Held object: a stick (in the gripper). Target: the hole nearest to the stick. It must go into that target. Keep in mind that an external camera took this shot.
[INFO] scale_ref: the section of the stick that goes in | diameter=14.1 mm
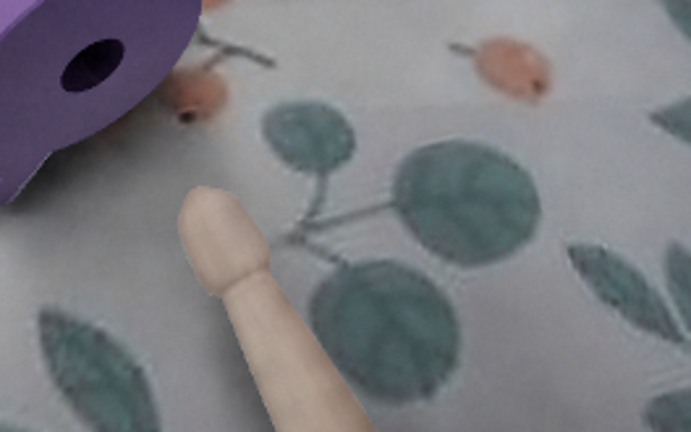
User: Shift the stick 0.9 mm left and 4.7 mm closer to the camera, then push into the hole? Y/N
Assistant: No. Swing the stick's back end 8° right, pivoting on its leading end. Then make that move, and push it straight in.
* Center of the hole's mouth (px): (93, 66)
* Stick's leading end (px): (194, 190)
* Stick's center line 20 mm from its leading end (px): (248, 288)
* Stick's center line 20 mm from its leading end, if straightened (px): (261, 279)
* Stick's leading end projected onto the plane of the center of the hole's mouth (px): (103, 72)
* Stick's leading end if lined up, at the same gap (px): (185, 187)
